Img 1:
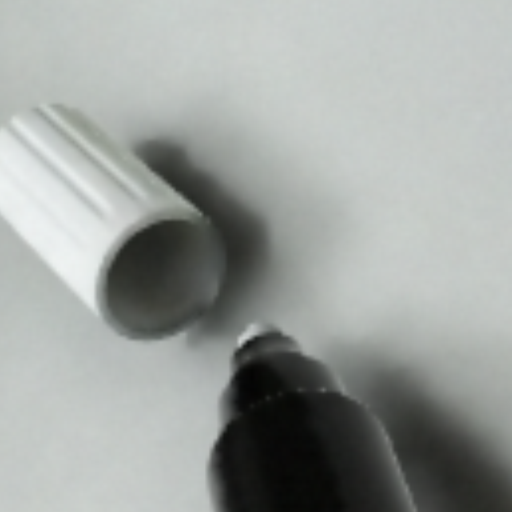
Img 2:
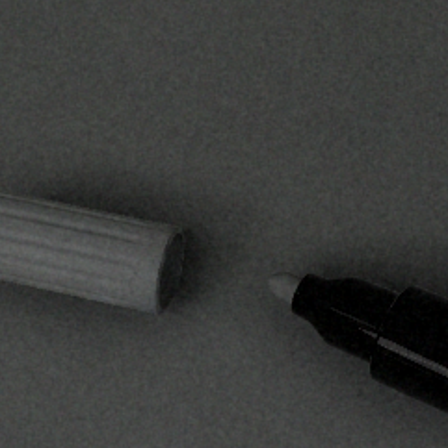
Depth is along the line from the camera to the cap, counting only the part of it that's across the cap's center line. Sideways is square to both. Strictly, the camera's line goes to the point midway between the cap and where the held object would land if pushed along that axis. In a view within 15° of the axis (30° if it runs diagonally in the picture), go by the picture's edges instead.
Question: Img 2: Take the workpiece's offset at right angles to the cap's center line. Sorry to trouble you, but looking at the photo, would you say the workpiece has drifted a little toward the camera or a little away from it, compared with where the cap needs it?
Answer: away
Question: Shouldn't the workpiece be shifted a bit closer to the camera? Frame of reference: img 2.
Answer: Yes
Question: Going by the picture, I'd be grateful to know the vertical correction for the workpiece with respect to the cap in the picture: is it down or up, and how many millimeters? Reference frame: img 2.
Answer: Down, 1.8 mm
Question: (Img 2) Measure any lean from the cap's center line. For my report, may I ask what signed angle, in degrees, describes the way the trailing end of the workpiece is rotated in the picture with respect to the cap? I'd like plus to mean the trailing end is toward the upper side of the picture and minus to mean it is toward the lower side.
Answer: -10°
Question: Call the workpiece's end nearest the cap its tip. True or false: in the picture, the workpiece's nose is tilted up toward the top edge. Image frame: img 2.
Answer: True
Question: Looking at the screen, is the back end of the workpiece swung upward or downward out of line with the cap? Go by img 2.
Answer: downward
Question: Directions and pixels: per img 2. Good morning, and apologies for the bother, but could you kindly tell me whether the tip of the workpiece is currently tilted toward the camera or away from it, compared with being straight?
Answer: Away
